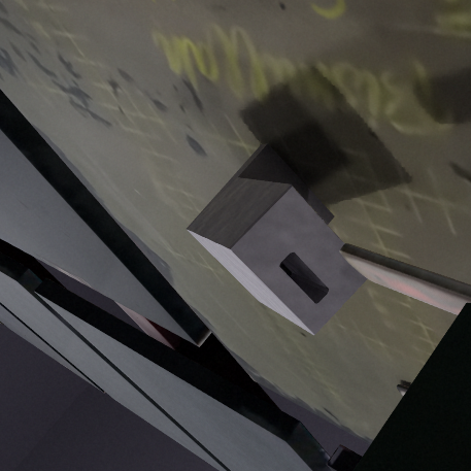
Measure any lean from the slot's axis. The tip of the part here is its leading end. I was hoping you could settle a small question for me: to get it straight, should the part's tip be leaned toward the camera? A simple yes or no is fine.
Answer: No
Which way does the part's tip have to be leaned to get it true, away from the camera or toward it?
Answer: Away
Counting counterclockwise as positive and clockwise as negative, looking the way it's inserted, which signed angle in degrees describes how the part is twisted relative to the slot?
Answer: 5°
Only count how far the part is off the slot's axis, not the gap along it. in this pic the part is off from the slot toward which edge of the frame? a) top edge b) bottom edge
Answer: a
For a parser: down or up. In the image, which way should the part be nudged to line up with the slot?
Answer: down
